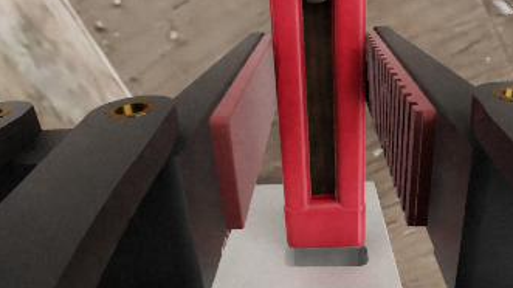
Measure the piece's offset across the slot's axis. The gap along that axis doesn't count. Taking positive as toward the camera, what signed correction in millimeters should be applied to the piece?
+6.3 mm
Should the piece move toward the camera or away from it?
toward
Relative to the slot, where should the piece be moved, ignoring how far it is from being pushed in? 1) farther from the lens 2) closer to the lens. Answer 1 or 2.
2
